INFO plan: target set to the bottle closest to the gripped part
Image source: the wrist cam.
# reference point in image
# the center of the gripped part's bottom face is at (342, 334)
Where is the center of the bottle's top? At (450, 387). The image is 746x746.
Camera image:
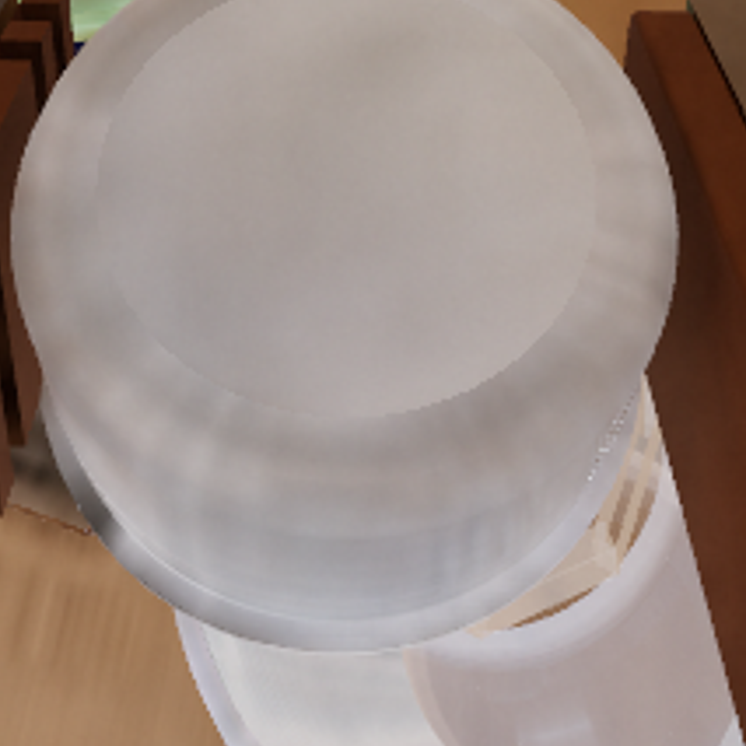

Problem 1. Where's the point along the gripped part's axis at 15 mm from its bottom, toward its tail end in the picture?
(347, 193)

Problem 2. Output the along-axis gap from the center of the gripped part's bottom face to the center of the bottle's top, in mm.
11.1 mm

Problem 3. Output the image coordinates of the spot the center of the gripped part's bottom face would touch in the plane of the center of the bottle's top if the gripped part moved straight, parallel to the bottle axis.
(379, 386)

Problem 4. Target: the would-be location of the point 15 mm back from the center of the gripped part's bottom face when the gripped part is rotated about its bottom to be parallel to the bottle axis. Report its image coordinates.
(271, 235)

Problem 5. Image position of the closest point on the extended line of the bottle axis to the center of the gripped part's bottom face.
(422, 336)

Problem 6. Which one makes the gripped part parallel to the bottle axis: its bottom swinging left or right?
right

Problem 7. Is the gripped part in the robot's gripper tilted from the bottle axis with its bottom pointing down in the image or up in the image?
down
